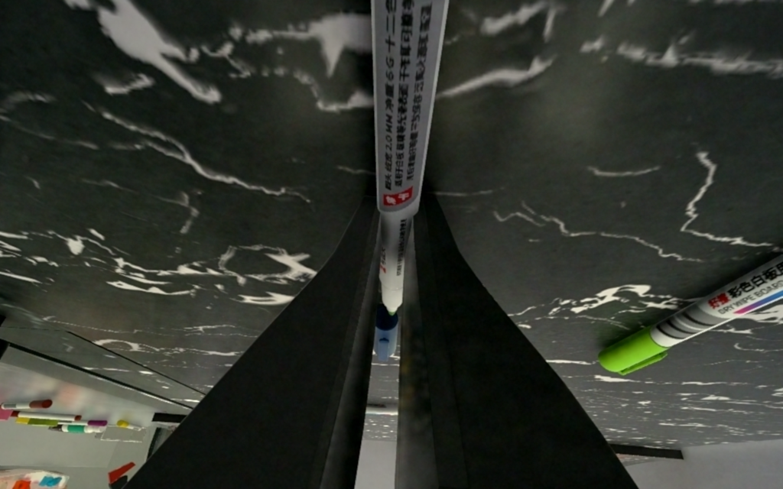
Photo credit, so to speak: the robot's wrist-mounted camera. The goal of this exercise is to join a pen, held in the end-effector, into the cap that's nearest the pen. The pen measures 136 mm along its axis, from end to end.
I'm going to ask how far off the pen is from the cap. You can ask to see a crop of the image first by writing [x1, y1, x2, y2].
[330, 270, 430, 370]
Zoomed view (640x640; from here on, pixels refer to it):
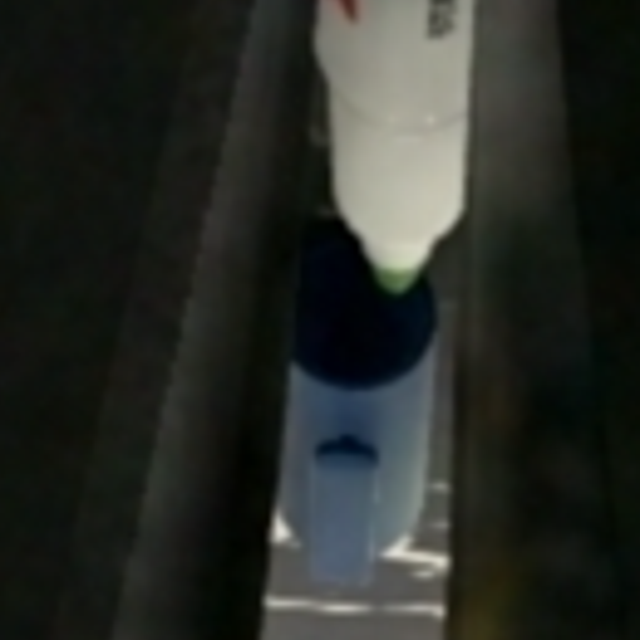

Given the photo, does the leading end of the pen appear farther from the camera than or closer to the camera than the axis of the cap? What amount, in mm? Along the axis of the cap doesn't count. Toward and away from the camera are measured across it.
1.8 mm farther

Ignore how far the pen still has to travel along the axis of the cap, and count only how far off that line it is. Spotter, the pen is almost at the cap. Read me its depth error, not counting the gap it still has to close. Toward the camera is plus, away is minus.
-1.8 mm

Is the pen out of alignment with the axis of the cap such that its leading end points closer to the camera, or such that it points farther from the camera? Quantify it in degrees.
1.5 degrees farther

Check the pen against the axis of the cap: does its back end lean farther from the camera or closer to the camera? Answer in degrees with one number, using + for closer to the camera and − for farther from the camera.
1.5

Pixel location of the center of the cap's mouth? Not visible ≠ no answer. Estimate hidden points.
(356, 313)

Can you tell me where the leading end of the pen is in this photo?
(395, 282)

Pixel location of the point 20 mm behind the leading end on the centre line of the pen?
(401, 164)

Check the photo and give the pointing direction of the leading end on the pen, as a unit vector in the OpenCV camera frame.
[-0.02, 0.51, 0.86]

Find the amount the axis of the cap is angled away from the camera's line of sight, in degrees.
20.8

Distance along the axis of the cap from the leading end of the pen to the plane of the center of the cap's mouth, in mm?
1.3 mm

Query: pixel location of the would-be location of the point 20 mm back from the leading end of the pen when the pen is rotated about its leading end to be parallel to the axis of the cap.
(405, 157)

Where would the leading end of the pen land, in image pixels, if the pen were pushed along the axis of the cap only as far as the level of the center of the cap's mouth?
(394, 289)

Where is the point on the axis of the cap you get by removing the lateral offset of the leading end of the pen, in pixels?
(356, 306)
